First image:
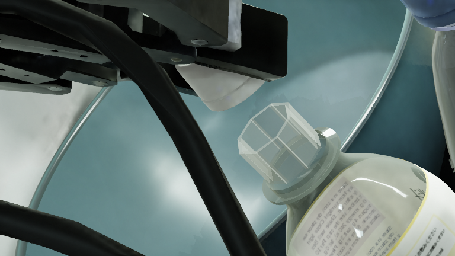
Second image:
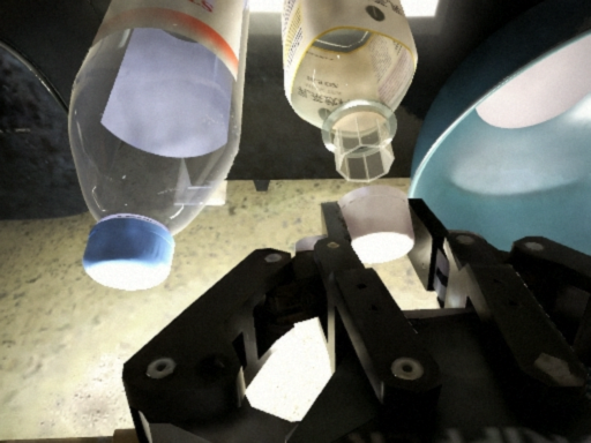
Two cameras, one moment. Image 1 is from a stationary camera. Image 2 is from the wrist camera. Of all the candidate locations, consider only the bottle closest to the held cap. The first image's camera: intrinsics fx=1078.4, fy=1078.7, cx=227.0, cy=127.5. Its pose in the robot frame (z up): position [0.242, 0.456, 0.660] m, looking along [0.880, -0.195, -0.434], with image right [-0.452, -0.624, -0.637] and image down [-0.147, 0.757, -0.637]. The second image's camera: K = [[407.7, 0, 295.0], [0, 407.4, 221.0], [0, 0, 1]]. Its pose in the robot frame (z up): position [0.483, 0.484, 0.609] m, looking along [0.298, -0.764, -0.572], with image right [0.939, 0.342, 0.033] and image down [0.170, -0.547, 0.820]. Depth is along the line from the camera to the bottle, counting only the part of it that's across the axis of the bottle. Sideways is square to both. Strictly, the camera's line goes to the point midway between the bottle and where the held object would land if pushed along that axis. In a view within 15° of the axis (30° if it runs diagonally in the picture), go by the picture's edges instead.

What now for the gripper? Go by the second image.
Swing the held cap's tail end 4° nearer to the camera, pivoting on its leading end. Move the held cap 9 mm nearer to the camera. Then slide it straight on.
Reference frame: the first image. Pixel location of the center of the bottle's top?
(263, 128)
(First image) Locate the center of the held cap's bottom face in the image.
(242, 81)
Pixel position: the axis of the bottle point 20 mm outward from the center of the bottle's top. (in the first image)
(225, 89)
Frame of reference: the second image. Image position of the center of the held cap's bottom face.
(371, 205)
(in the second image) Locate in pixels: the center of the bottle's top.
(364, 164)
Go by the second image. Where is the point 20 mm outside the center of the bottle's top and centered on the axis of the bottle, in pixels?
(371, 202)
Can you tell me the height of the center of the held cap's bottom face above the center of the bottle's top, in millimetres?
15 mm
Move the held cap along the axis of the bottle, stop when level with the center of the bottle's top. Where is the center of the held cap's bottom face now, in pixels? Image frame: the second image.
(366, 177)
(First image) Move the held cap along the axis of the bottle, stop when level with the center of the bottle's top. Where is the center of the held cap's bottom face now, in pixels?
(270, 109)
